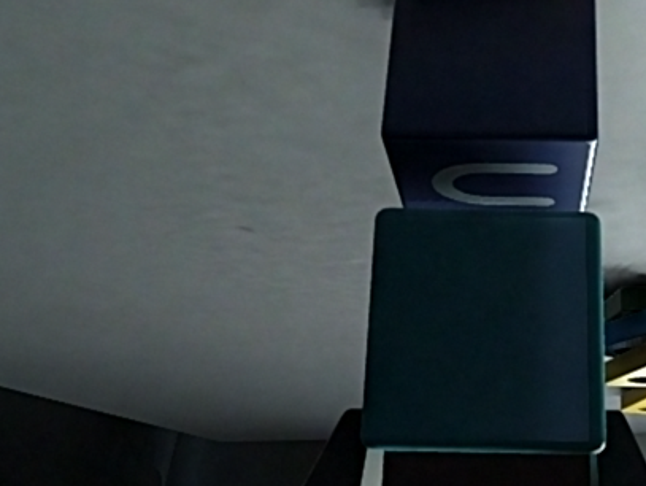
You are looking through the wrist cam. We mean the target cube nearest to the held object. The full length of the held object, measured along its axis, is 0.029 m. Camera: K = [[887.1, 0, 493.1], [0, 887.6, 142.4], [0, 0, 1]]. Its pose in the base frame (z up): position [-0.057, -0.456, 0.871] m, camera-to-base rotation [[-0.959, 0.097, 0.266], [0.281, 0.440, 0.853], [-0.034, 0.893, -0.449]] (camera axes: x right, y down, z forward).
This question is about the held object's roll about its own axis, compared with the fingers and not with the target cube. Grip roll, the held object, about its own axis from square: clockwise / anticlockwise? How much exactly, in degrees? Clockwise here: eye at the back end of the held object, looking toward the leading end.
Clockwise, 3°
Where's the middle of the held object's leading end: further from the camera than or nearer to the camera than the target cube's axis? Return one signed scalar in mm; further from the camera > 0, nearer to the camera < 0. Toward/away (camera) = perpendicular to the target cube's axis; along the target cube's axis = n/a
0.4
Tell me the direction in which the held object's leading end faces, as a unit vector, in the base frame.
[-0.02, -0.14, -0.99]
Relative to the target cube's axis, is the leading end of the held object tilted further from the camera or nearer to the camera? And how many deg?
Nearer, 8°
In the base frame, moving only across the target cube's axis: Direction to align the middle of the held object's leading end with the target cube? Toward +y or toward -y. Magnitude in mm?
-y, 0.3 mm
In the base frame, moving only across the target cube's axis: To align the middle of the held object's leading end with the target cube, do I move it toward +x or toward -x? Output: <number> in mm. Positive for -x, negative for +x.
0.5
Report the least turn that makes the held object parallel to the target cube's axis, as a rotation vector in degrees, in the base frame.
[8, -1, 0]
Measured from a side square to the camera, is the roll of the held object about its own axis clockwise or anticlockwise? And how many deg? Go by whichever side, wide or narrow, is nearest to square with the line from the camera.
0°
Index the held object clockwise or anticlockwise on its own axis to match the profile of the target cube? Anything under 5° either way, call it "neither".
neither
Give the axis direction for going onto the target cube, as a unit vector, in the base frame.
[0.00, 0.00, -1.00]
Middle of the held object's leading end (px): [487, 232]
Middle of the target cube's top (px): [491, 183]
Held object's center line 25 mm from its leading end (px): [483, 416]
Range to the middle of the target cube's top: 12.9 cm
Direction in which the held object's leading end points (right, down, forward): [0.02, -0.95, 0.32]
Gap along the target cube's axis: 7.5 mm
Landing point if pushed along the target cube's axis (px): [489, 184]
